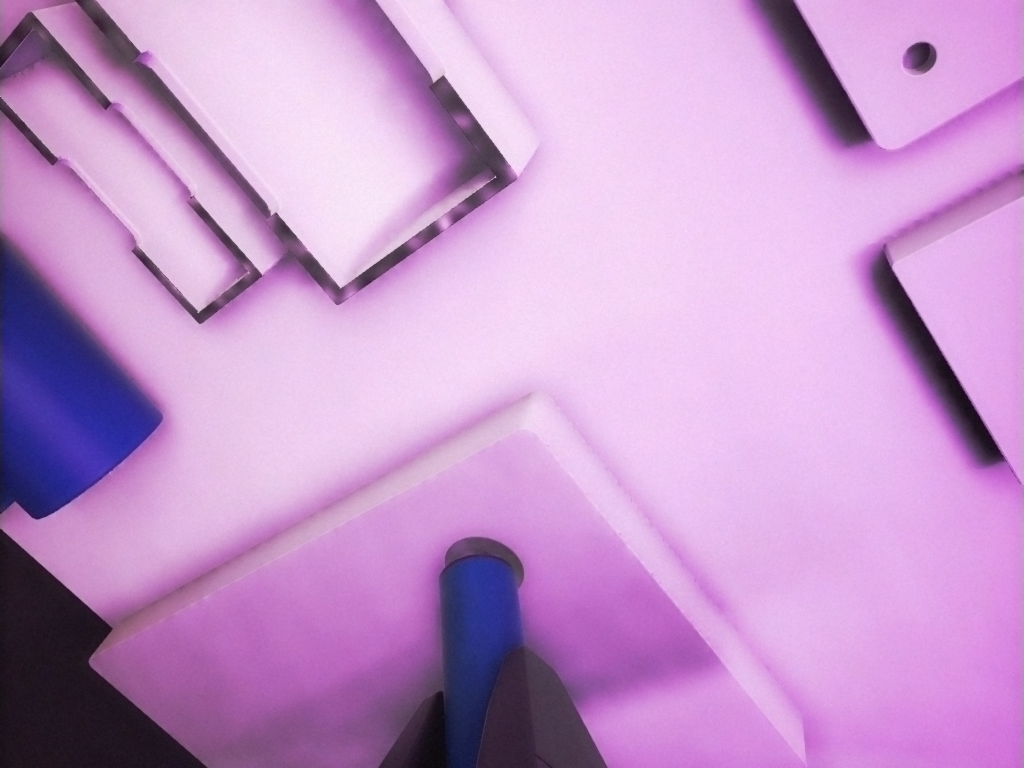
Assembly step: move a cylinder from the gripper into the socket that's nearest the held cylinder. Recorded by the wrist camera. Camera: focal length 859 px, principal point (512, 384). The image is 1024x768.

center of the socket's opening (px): (483, 568)
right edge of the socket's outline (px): (522, 582)
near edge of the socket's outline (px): (493, 540)
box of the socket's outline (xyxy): [444, 537, 523, 598]
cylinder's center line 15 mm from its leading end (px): (482, 641)
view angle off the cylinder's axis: 51 deg
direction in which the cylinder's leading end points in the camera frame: [-0.10, -0.61, 0.79]
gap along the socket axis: 0.0059 m
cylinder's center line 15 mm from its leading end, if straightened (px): (457, 634)
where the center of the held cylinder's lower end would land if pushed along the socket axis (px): (484, 558)

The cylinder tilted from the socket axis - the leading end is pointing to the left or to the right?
left

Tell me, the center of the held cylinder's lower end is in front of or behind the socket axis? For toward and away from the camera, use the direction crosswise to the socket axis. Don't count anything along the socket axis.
in front

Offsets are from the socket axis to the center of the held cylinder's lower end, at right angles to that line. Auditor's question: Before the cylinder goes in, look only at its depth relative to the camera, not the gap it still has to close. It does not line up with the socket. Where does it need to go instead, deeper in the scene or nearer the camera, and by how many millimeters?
Deeper in the scene, 2.8 mm

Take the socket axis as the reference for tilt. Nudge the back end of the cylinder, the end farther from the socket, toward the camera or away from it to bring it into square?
Toward the camera

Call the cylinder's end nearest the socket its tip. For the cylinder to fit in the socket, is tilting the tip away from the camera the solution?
Yes
